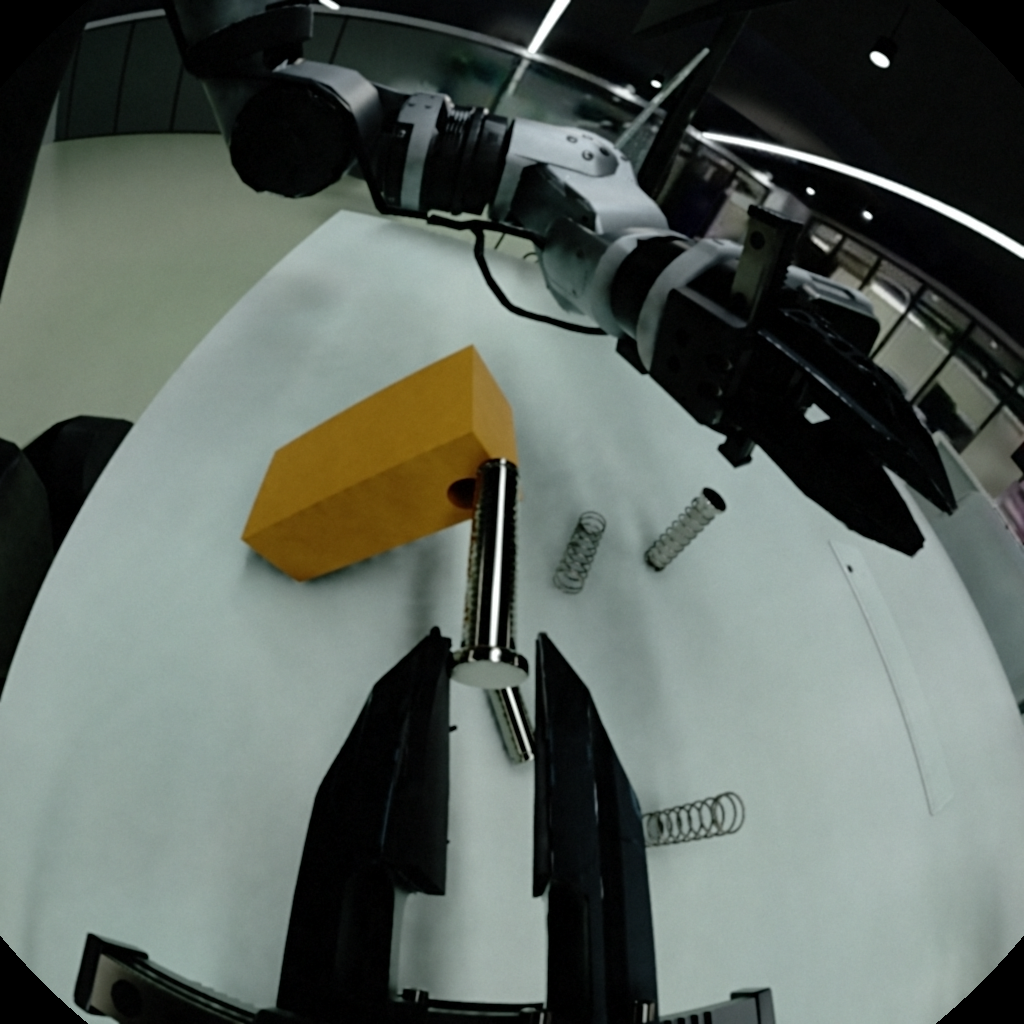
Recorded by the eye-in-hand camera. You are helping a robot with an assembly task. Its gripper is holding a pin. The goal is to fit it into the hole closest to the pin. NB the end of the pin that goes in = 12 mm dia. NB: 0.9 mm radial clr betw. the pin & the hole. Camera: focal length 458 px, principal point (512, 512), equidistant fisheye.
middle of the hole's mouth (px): (469, 494)
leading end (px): (498, 472)
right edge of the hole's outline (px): (491, 493)
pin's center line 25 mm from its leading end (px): (494, 545)
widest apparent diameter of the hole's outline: 45 px
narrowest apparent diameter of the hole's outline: 31 px
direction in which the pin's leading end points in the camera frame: [0.02, -0.76, 0.65]
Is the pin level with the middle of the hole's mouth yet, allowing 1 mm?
no
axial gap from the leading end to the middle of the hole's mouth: 5.9 mm
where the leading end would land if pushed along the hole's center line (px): (497, 458)
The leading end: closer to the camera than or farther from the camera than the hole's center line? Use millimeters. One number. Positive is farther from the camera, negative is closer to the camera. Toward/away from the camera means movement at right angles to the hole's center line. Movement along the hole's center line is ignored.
-14.6
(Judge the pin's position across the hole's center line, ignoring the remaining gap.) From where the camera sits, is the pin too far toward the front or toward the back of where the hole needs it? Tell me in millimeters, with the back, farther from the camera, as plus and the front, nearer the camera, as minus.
-14.6 mm
